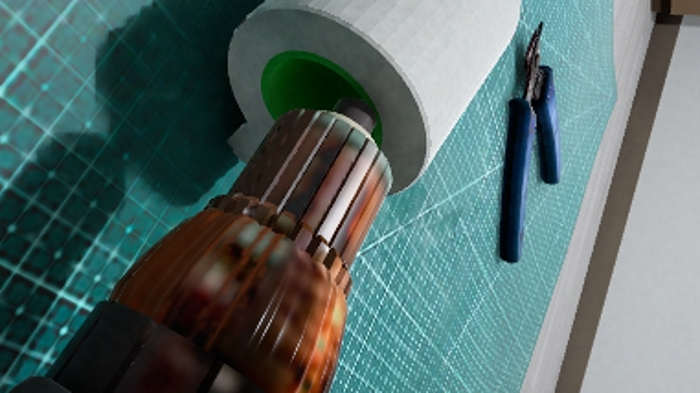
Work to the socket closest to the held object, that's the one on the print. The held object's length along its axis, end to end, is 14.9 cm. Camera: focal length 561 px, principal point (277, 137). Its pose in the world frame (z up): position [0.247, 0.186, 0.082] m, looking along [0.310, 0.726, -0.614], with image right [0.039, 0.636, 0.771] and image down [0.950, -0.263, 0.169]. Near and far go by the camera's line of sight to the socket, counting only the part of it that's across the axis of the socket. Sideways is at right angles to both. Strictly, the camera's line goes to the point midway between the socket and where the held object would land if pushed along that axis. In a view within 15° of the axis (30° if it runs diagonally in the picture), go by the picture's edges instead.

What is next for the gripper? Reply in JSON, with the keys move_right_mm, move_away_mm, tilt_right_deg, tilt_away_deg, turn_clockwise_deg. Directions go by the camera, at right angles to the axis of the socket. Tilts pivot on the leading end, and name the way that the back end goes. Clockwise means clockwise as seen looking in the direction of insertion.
{"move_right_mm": -4.7, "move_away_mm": 8.1, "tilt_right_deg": -8, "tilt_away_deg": -5, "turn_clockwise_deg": 0}
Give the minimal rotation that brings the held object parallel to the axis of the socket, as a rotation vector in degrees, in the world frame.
[2, 1, -9]
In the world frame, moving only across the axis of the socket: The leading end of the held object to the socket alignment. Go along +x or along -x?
+x
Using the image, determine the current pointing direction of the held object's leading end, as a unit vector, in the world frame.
[-0.52, 0.85, -0.04]
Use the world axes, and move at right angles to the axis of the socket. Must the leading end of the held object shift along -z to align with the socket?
yes
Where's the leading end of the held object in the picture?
(357, 111)
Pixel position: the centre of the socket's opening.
(318, 112)
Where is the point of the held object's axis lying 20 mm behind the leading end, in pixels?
(296, 213)
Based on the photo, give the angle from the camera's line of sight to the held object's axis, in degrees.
55
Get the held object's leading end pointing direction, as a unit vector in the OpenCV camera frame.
[0.49, -0.73, 0.48]
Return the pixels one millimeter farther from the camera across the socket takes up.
3.7
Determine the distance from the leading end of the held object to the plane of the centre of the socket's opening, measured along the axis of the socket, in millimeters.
1
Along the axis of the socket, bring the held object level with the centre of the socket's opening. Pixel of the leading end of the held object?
(361, 106)
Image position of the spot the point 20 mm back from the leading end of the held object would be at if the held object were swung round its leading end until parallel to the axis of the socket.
(284, 197)
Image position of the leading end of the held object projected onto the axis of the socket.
(314, 116)
